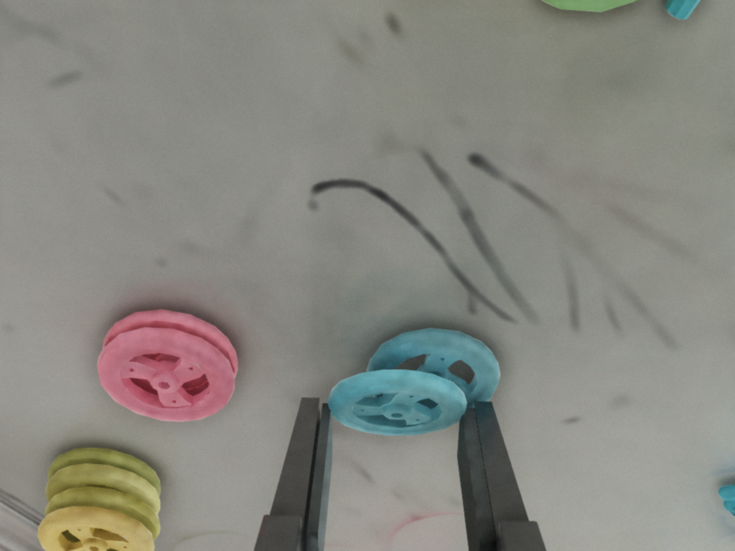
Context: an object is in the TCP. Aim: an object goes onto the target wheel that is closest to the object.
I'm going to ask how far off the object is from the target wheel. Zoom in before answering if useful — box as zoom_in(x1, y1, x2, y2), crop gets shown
zoom_in(190, 151, 590, 551)
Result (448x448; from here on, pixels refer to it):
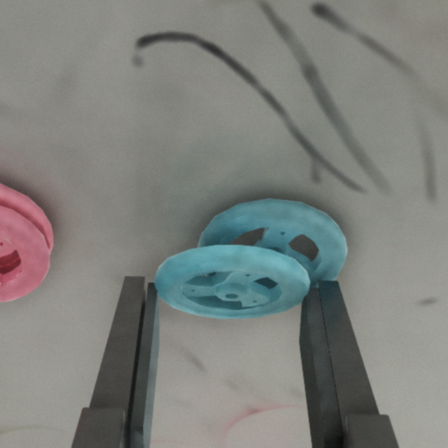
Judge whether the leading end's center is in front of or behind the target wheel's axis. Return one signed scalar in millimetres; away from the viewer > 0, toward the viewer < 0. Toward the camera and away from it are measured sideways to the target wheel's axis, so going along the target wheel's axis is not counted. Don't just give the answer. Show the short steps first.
Leading end at [231, 272], target wheel at [271, 262]
Gap along the axis ≈ 4.5 mm
Pushed straight on, it lands at [232, 254]
Its miss has a component of 7.5 px toward the viewer
Scale that way ≈ 3.06 px/mm
Offset = 7.5 / 3.06 = 2.5 mm
=> -2.5
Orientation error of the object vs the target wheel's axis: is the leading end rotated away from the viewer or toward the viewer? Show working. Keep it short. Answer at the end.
Leading end at [231, 272]
10 mm back along its center line: [231, 320]
If it were straight, that would be at [231, 314]
The difference has a component of 7.3 px away from the viewer
At about 3.0 px/mm, that's 7.3 / 3.0 = 2.4 mm
Its back end leans asin(2.4 / 10) = 14° that way, so its leading end points toward the viewer
=> toward
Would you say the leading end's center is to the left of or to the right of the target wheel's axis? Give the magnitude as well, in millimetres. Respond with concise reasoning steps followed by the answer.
Leading end at [231, 272], target wheel at [271, 262]
Gap along the axis ≈ 4.5 mm
Pushed straight on, it lands at [232, 254]
Its miss has a component of 39.5 px to the left
Scale that way ≈ 4.94 px/mm
Offset = 39.5 / 4.94 = 8.0 mm
=> 8.0 mm left
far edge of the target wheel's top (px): [271, 305]
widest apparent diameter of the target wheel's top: 146 px
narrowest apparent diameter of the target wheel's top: 90 px
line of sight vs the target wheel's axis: 52°
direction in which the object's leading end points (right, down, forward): [0.03, -0.85, 0.52]
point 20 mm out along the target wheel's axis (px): [274, 346]
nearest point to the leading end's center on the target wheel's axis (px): [272, 280]
